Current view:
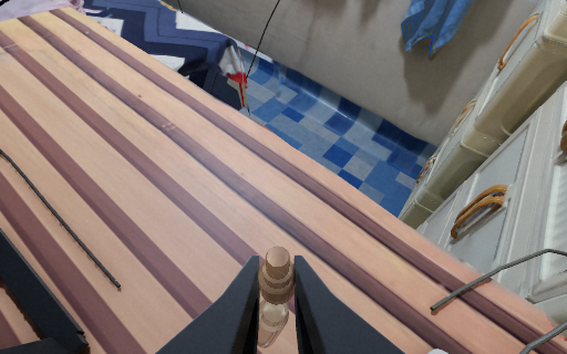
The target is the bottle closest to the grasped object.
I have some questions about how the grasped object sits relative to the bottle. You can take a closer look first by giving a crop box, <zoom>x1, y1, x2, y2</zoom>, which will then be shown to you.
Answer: <zoom>200, 220, 320, 340</zoom>
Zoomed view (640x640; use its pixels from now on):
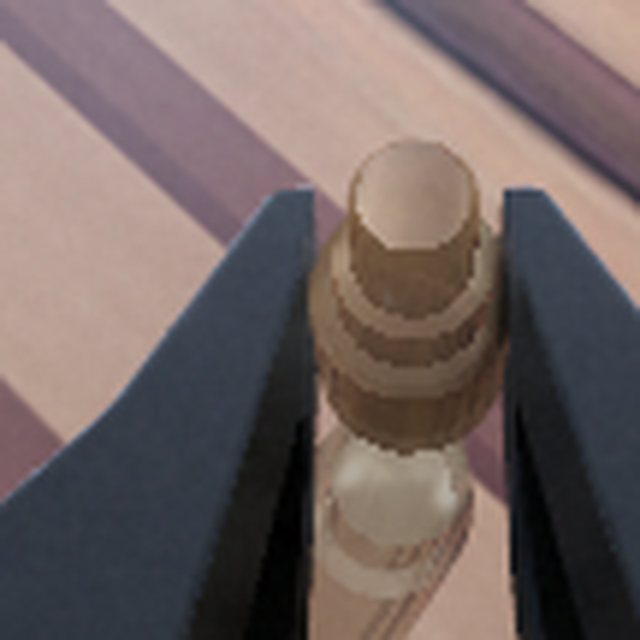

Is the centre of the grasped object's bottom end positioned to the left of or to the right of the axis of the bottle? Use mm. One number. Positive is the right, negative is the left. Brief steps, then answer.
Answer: Lower end at (412, 353), bottle at (399, 468)
Gap along the axis ≈ 5.7 mm
Pushed straight on, it lands at (405, 375)
Its miss has a component of 4.1 px to the right
Scale that way ≈ 13.21 px/mm
Offset = 4.1 / 13.21 = 0.3 mm
So: 0.3

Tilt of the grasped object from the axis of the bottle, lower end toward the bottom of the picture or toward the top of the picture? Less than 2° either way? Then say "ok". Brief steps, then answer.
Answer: Lower end at (412, 353)
20 mm back along its center line: (412, 252)
If it were straight, that would be at (440, 261)
The difference has a component of 8.4 px toward the top of the picture
At about 15.65 px/mm, that's 8.4 / 15.65 = 0.5 mm
Its tail end leans asin(0.5 / 20) = 1° that way, so its lower end points toward the bottom of the picture
So: ok

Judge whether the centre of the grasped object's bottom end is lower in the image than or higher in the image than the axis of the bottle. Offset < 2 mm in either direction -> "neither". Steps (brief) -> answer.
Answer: Lower end at (412, 353), bottle at (399, 468)
Gap along the axis ≈ 5.7 mm
Pushed straight on, it lands at (405, 375)
Its miss has a component of 93.3 px toward the top of the picture
Scale that way ≈ 14.02 px/mm
Offset = 93.3 / 14.02 = 6.7 mm
So: Higher

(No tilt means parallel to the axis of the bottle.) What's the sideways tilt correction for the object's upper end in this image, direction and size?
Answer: Right, 5°

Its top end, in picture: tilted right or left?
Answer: left
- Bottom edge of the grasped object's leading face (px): (410, 454)
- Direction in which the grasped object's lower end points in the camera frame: [-0.02, 0.62, 0.78]
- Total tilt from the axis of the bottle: 5°
